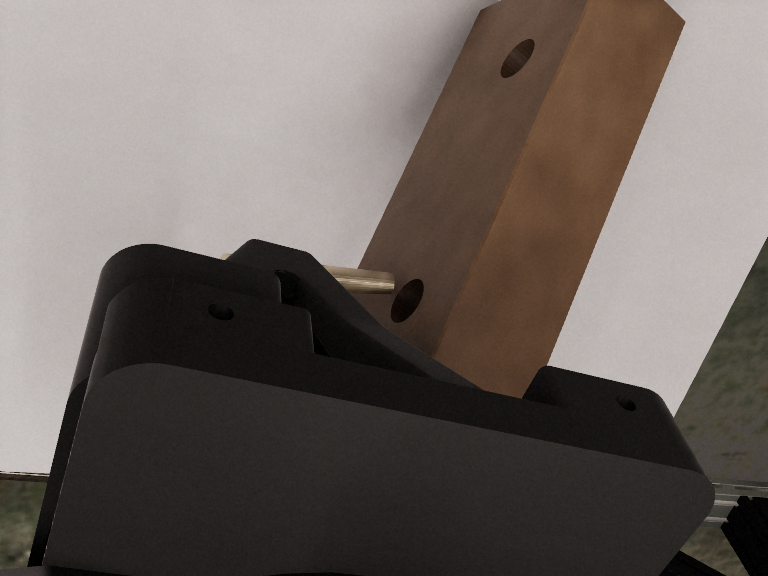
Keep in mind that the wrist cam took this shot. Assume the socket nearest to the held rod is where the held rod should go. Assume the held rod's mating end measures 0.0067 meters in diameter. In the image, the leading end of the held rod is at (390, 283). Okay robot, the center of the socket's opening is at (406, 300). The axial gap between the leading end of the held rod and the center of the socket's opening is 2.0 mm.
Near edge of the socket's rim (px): (417, 307)
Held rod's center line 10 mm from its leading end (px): (351, 280)
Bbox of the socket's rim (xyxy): [390, 278, 423, 322]
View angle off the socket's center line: 62 deg
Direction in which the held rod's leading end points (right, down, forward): [0.88, 0.06, 0.48]
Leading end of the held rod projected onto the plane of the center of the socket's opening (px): (396, 287)
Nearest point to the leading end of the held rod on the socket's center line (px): (400, 296)
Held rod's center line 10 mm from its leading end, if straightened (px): (357, 262)

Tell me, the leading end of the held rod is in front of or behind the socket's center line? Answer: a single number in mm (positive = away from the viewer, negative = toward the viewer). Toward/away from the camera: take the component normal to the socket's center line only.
7.6

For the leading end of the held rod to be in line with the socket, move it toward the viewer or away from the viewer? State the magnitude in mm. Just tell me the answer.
Toward, 7.6 mm

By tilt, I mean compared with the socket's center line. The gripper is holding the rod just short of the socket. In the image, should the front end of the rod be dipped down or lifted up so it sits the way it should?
down

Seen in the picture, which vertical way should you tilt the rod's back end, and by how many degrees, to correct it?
Up, 24°
